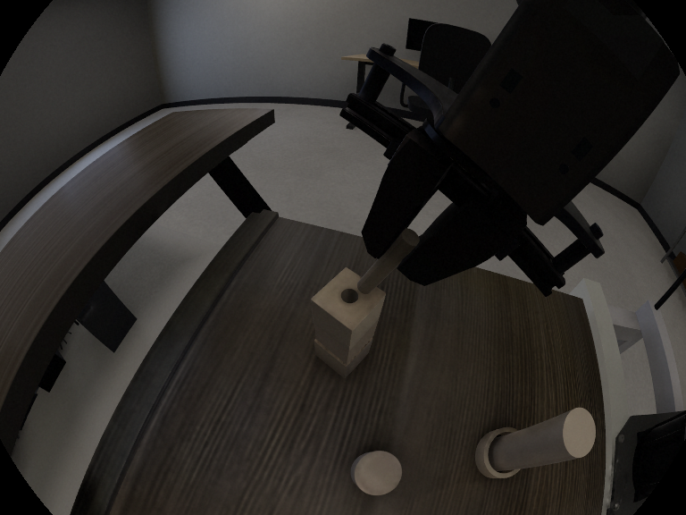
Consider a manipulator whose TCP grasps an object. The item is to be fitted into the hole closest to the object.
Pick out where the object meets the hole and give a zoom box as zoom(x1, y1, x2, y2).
zoom(340, 230, 440, 330)
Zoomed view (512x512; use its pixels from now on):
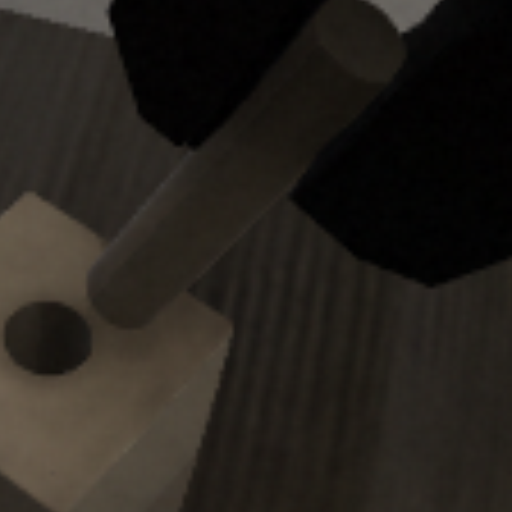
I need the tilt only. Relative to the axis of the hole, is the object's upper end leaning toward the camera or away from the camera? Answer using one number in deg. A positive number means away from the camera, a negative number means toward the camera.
-7
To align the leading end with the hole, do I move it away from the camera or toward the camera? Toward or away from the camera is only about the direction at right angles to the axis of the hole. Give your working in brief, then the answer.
Leading end at [123, 293], hole at [48, 337]
Gap along the axis ≈ 5.6 mm
Pushed straight in, it lands at [117, 324]
Its miss has a component of 22.0 px away from the camera
Scale that way ≈ 7.71 px/mm
Offset = 22.0 / 7.71 = 2.9 mm
Answer: Toward
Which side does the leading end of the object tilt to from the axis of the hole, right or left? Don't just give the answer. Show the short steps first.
Leading end at [123, 293]
30 mm back along its center line: [262, 144]
If it were straight, that would be at [157, 84]
The difference has a component of 110.3 px right
At about 11.57 px/mm, that's 110.3 / 11.57 = 9.5 mm
Its upper end leans asin(9.5 / 30) = 18° that way, so its leading end points left
Answer: Left
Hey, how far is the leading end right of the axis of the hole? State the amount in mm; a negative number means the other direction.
7.0
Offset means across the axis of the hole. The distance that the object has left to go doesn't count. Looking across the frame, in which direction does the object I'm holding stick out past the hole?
To the right.
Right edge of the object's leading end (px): [160, 304]
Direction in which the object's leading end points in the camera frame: [-0.34, 0.51, 0.79]
